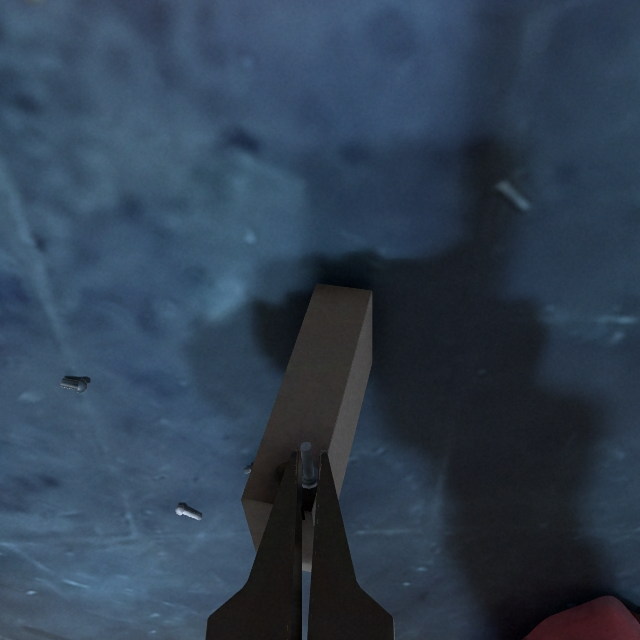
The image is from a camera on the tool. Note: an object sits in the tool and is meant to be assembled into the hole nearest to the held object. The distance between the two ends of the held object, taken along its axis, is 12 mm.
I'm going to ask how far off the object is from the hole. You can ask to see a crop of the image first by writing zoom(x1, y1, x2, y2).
zoom(260, 440, 370, 550)
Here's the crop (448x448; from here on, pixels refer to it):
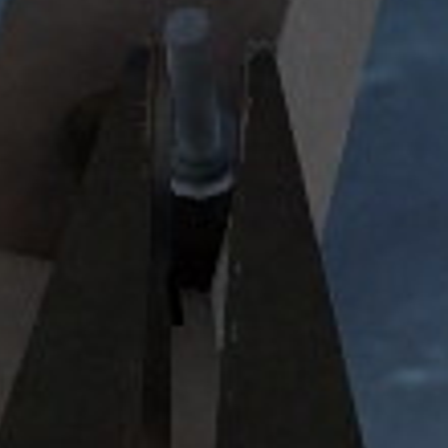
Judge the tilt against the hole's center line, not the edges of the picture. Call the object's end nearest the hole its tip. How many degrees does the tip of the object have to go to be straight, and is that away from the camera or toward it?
6°, away from the camera
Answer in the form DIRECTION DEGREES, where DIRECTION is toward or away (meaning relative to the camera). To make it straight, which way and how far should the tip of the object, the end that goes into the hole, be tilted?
away 6
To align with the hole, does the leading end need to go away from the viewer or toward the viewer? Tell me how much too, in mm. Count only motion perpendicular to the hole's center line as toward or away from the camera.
away, 3 mm
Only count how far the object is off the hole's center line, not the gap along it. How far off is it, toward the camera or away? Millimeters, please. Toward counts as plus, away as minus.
+3 mm
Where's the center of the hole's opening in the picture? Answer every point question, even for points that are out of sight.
[115, 140]
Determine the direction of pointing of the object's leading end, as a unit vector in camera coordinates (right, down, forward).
[0.06, 0.75, 0.66]
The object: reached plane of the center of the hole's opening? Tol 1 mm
yes
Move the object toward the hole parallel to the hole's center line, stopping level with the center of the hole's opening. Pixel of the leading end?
[204, 181]
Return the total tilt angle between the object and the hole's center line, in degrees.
6°
